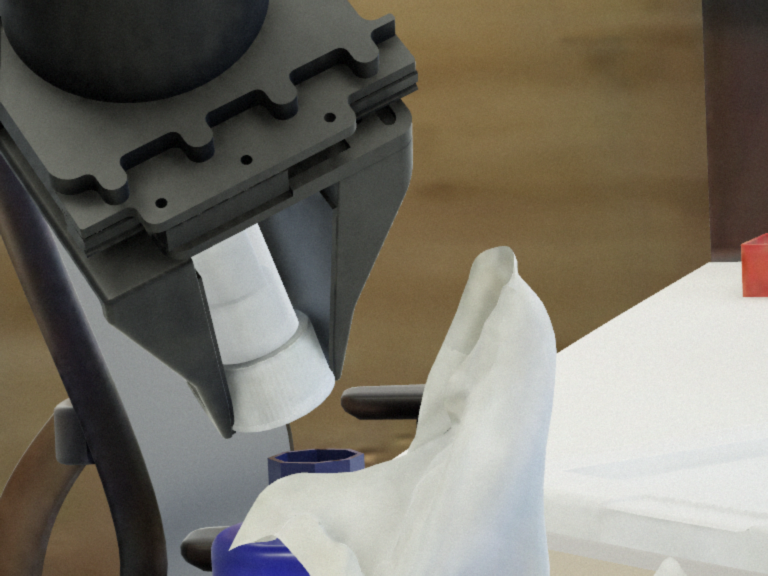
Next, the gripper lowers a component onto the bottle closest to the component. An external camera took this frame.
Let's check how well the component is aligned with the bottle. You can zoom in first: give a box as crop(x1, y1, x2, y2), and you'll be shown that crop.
crop(110, 130, 530, 550)
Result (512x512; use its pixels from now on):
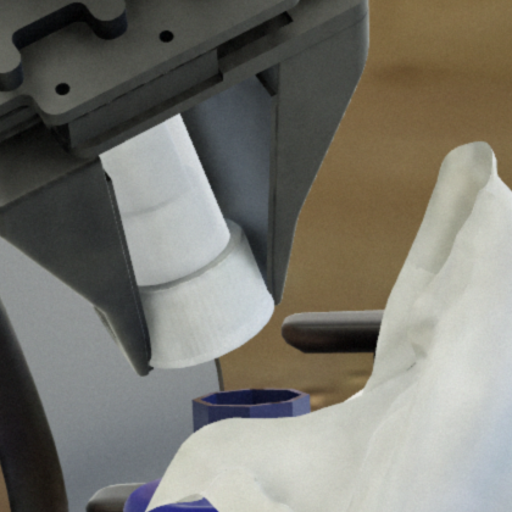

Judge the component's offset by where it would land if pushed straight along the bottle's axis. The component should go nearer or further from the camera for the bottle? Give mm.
Nearer, 6.3 mm.

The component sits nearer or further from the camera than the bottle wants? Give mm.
Further, 6.3 mm.

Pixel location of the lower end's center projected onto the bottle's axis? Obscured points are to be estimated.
(247, 330)

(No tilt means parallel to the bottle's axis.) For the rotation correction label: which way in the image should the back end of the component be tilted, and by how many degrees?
Right, 18°

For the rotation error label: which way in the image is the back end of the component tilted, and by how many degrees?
Left, 18°

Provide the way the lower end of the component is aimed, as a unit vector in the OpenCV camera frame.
[0.33, 0.85, 0.41]

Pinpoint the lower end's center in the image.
(206, 328)

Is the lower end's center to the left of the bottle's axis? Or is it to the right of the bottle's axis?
Left

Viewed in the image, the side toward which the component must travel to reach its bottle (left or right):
Right

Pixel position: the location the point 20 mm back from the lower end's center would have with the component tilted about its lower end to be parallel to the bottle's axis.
(200, 224)

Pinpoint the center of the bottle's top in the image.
(250, 397)

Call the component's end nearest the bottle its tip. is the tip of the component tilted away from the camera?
yes

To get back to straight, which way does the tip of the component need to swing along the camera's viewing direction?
Toward the camera

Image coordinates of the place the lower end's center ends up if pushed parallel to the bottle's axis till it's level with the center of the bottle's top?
(209, 394)

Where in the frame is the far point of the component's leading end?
(197, 298)

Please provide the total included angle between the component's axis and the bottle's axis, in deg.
26°
